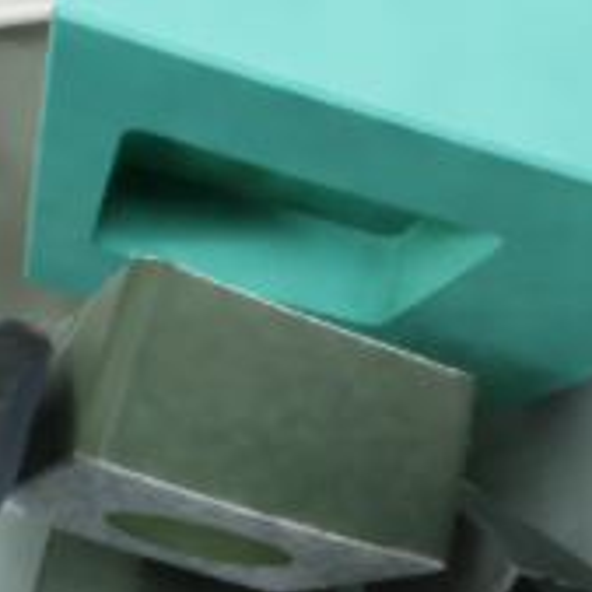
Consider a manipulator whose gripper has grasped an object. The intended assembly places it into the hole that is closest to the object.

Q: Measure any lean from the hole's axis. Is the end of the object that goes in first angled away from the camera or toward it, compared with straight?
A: away
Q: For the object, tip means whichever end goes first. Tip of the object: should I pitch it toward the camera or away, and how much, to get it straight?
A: Toward, 7°
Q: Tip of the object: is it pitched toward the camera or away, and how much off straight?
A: Away, 7°
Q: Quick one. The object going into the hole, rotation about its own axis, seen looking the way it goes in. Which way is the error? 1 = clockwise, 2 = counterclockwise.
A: 1
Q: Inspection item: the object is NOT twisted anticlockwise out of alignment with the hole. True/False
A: True
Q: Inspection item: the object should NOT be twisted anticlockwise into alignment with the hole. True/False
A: False
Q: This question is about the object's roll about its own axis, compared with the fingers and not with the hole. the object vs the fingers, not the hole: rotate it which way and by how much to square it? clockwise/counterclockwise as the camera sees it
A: counterclockwise, 8°
